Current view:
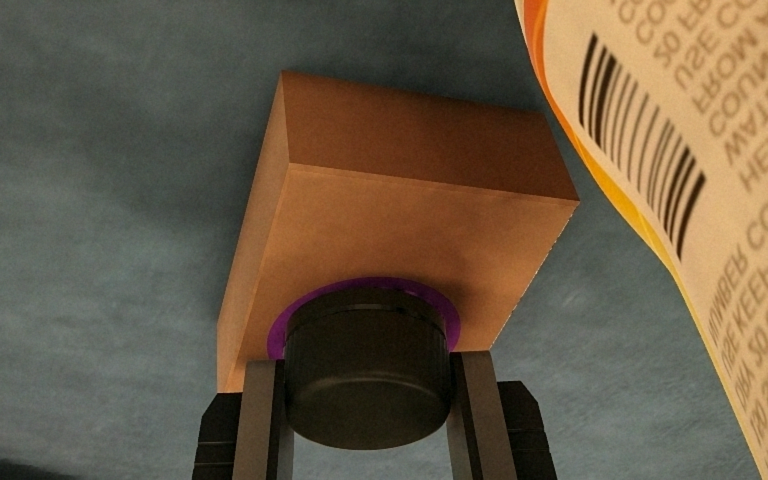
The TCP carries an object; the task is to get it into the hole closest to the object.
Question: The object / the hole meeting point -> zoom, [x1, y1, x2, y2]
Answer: [250, 180, 530, 460]
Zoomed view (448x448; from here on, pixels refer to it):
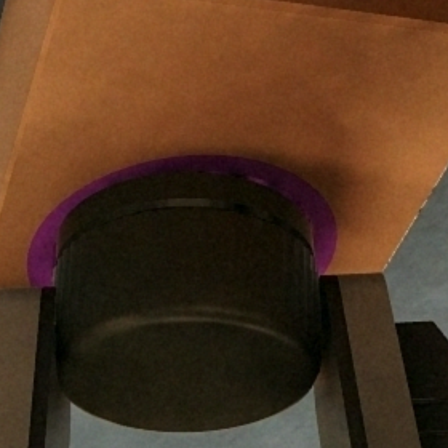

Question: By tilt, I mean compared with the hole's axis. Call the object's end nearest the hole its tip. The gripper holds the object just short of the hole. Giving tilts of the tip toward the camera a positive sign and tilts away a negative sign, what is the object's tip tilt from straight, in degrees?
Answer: +4°

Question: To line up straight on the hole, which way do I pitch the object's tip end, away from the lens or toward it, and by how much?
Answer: Away from the lens, 4°

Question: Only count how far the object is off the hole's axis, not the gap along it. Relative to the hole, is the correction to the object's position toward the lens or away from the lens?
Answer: Away from the lens

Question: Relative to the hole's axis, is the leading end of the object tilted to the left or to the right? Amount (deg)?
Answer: 7° right

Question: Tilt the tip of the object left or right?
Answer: Left

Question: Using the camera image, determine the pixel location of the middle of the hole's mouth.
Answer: (183, 257)

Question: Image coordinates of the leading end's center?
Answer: (185, 242)

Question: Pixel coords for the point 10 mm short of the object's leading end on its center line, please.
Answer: (186, 320)

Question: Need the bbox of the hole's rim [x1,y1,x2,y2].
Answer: [50, 170, 314, 332]

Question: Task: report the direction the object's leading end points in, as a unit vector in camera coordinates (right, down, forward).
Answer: [-0.02, -0.79, 0.62]

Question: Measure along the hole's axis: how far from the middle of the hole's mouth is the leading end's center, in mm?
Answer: 2.1 mm

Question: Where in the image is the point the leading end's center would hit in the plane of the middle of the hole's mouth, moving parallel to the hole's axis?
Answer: (183, 227)
